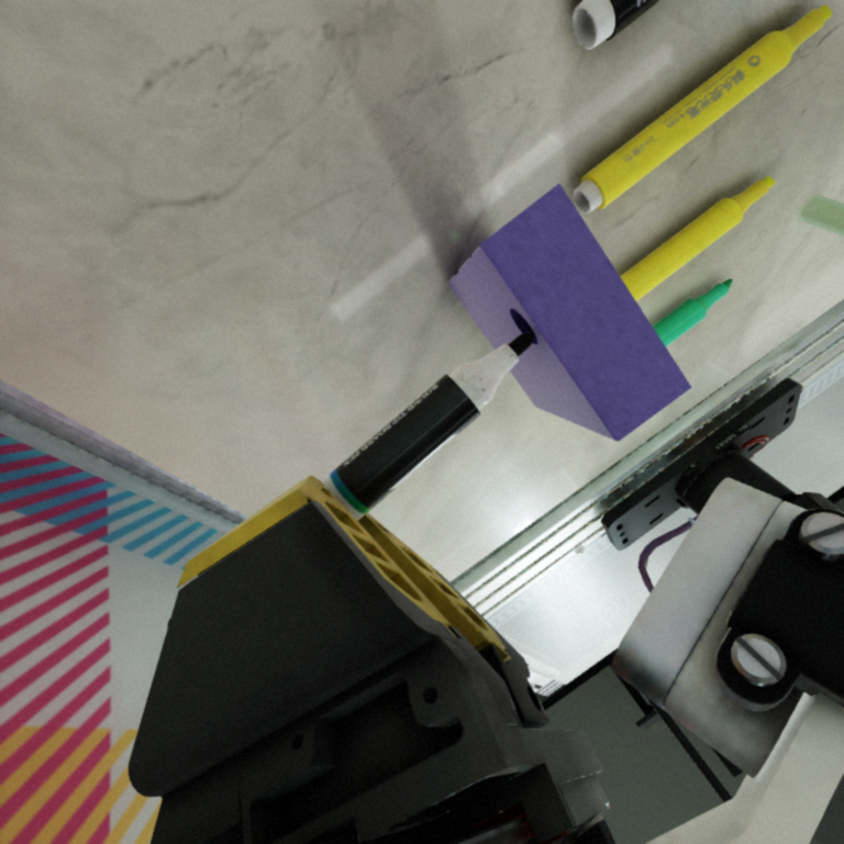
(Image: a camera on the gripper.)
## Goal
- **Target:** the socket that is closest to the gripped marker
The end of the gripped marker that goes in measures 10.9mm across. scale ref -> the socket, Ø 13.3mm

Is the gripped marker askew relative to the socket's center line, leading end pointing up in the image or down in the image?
Up

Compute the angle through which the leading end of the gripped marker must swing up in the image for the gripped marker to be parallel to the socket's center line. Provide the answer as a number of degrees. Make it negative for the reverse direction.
-4

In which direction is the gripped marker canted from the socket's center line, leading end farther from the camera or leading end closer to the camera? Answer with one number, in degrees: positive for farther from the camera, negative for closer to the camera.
1

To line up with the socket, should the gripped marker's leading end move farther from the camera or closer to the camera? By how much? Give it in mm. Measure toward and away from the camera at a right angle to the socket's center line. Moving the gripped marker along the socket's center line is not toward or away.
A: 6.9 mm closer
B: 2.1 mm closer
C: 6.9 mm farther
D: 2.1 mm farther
C

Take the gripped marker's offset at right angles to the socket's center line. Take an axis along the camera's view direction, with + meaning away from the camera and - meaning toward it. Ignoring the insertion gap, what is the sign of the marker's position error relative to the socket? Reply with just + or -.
-
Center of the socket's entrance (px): [523, 326]
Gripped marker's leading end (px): [532, 334]
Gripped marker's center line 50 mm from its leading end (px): [399, 448]
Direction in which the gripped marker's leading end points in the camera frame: [0.76, -0.65, -0.03]
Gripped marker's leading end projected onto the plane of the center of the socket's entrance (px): [535, 332]
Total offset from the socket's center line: 7.7 mm
